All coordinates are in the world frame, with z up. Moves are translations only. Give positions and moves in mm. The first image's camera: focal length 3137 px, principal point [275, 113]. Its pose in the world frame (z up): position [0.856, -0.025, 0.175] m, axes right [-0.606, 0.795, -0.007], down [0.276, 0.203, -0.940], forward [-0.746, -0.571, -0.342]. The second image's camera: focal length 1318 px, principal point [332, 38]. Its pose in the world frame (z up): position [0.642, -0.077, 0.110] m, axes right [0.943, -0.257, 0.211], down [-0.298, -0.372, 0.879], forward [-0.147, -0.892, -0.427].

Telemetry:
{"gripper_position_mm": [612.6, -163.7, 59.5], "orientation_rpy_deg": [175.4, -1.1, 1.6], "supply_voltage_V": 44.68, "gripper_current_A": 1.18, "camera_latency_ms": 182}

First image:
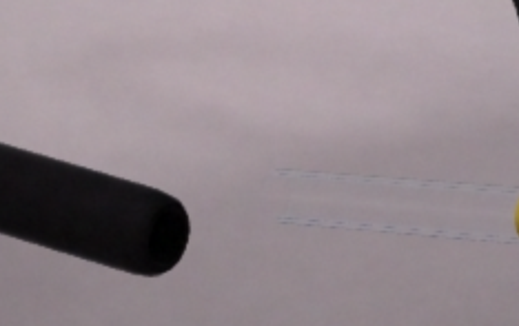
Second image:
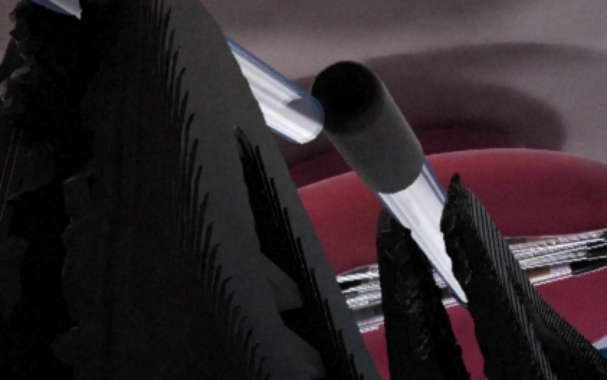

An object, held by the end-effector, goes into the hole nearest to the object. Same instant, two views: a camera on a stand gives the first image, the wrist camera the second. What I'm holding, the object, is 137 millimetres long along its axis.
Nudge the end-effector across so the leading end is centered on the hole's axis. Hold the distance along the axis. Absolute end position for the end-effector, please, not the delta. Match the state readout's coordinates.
[615.9, -164.0, 52.3]
